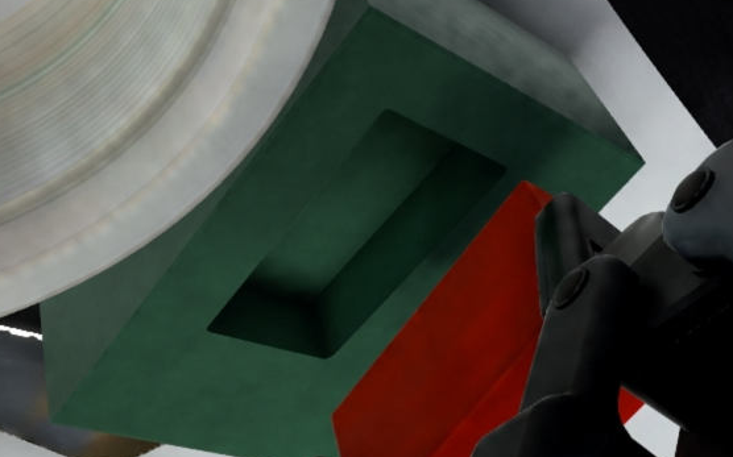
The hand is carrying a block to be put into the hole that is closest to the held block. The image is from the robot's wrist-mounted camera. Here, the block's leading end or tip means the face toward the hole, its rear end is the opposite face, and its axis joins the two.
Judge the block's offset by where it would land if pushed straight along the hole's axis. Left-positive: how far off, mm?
-15.8 mm

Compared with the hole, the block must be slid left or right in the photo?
Left

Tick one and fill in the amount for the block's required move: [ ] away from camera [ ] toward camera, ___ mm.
Away from camera, 1.0 mm

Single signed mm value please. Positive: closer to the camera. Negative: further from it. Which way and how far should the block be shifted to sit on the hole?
-1.0

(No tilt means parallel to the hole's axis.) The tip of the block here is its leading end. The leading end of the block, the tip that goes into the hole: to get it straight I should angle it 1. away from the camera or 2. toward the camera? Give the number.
2
